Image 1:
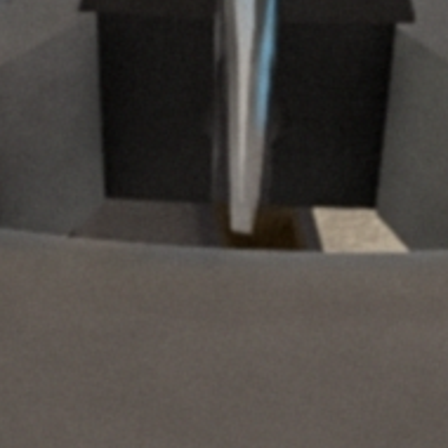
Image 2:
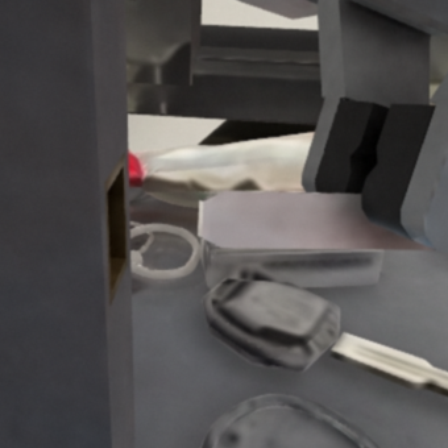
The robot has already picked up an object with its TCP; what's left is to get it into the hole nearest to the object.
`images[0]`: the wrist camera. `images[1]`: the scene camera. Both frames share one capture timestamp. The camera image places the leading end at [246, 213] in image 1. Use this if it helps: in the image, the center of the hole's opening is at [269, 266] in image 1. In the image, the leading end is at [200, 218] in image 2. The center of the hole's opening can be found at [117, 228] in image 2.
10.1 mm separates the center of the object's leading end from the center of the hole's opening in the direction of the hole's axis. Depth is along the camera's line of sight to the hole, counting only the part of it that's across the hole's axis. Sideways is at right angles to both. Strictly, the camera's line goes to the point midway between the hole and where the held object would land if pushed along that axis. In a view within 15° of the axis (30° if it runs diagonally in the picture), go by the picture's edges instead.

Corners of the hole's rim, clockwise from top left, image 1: [223, 214], [290, 217], [317, 319], [245, 320]
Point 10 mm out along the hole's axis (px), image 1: [309, 226]
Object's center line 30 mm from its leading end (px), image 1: [251, 17]
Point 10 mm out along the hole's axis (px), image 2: [194, 234]
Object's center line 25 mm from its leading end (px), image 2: [354, 221]
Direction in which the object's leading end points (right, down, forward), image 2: [-0.95, -0.01, -0.32]
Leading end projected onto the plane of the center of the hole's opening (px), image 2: [129, 213]
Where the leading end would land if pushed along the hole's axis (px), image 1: [208, 255]
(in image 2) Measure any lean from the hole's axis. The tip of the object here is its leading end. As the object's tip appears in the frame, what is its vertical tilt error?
Tip tilted down
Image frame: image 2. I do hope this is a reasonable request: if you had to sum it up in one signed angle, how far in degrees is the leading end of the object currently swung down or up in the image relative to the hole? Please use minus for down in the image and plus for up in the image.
-3°
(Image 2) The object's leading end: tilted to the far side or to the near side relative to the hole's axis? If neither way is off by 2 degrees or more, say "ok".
Near side
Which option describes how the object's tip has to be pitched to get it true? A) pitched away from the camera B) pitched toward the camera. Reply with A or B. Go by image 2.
A
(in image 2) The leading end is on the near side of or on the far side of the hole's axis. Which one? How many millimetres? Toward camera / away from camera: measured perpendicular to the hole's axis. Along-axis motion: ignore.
Far side, 7 mm
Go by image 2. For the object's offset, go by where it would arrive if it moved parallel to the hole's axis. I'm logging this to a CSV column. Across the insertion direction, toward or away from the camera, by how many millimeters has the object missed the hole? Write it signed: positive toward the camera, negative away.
-7
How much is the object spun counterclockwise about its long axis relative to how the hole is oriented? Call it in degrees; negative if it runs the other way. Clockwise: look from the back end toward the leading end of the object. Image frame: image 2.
-21
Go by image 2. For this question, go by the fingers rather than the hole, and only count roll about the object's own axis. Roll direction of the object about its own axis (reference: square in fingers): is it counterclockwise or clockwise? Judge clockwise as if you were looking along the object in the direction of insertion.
Clockwise
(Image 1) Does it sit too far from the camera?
No.
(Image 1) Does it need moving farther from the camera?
Yes.
